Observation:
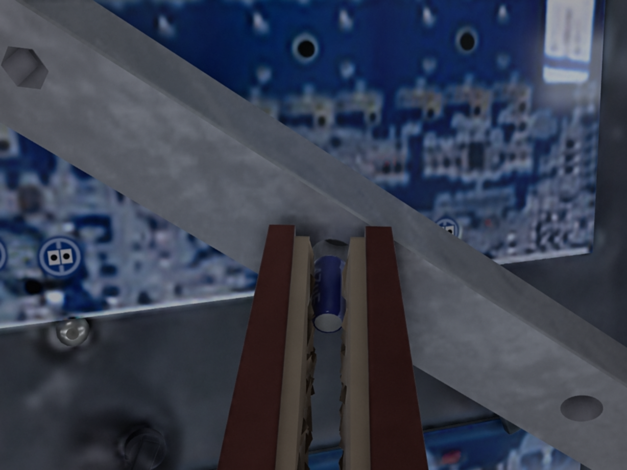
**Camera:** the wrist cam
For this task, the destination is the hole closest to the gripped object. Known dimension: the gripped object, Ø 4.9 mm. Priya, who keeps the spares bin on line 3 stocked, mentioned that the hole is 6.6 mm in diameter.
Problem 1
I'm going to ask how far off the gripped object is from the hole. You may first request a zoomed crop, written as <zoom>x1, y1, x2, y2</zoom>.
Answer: <zoom>260, 200, 390, 330</zoom>
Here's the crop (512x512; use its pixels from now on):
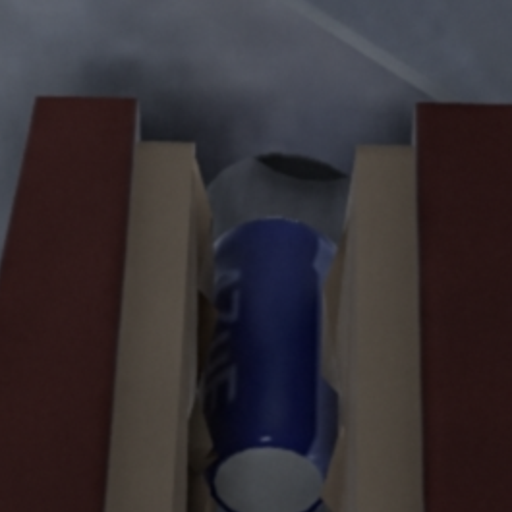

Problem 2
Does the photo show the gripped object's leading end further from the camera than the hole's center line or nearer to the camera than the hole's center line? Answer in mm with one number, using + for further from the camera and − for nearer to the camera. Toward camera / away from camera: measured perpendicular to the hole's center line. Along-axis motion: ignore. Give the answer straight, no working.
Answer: 0.1

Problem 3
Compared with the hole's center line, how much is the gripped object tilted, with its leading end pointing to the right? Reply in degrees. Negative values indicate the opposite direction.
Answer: -8

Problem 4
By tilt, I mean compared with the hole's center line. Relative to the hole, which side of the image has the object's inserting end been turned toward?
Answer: Left

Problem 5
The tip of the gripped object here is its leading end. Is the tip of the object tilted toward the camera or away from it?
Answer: toward

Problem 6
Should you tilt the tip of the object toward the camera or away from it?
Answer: away

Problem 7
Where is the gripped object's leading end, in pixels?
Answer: (274, 256)

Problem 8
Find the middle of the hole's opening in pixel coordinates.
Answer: (288, 223)

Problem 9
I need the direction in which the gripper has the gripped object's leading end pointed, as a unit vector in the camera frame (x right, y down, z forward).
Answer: [0.04, -0.67, 0.74]

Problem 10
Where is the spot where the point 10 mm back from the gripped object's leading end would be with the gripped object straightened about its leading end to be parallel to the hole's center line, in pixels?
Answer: (233, 448)

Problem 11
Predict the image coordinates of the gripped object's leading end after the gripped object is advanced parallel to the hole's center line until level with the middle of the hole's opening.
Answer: (281, 224)
